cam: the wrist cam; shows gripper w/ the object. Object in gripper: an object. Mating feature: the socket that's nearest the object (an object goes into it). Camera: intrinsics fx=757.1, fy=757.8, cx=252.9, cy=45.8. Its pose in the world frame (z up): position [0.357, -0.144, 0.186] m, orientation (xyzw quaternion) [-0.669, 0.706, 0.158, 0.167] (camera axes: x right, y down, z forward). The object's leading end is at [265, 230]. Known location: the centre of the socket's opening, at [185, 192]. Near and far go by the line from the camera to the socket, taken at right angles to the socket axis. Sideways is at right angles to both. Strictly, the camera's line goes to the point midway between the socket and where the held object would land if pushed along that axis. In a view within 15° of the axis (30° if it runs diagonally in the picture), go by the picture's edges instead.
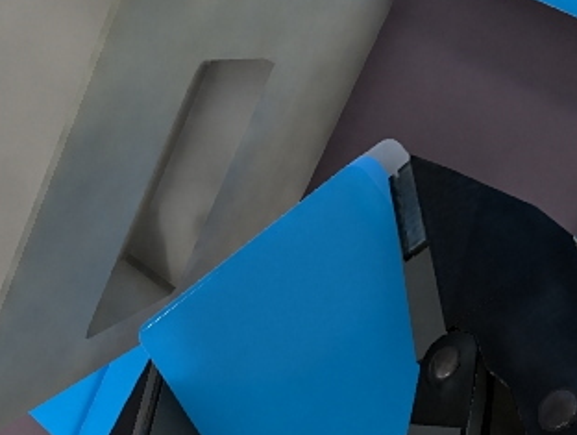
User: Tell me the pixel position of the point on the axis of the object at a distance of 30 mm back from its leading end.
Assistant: [372, 378]

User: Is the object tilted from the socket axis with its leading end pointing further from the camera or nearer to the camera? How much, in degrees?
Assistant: nearer, 15 degrees

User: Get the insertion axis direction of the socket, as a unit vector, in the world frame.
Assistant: [0.48, 0.88, 0.00]

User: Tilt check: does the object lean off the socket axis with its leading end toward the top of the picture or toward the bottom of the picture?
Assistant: up

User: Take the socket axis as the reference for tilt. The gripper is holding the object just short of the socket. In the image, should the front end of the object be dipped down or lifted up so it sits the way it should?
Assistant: down

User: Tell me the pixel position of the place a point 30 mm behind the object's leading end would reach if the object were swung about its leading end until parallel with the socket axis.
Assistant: [417, 330]

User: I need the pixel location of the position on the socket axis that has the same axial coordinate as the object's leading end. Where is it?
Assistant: [253, 237]

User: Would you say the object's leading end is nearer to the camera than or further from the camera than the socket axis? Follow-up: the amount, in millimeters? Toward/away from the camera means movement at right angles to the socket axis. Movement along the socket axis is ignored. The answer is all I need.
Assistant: further, 3.9 mm

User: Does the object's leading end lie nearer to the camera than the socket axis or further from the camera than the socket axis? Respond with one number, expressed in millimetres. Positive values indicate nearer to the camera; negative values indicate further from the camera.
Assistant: -3.9

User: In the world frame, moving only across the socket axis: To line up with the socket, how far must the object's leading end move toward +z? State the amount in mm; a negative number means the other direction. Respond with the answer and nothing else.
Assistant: 4.5

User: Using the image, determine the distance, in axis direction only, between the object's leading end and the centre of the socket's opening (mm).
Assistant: 15.2 mm

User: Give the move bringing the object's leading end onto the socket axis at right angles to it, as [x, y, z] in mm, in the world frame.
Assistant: [-0.3, 0.2, 4.5]

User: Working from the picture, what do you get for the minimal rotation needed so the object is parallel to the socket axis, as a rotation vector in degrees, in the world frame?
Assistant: [-4, 2, 25]

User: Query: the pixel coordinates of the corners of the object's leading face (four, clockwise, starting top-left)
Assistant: [131, 333], [352, 160], [392, 133], [201, 281]

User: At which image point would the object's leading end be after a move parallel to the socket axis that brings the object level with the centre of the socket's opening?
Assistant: [198, 186]

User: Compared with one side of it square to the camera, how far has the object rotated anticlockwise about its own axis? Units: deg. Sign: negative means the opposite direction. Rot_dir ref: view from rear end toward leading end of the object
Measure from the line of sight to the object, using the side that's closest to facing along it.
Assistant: 27

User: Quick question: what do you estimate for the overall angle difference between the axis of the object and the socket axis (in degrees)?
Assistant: 25 degrees
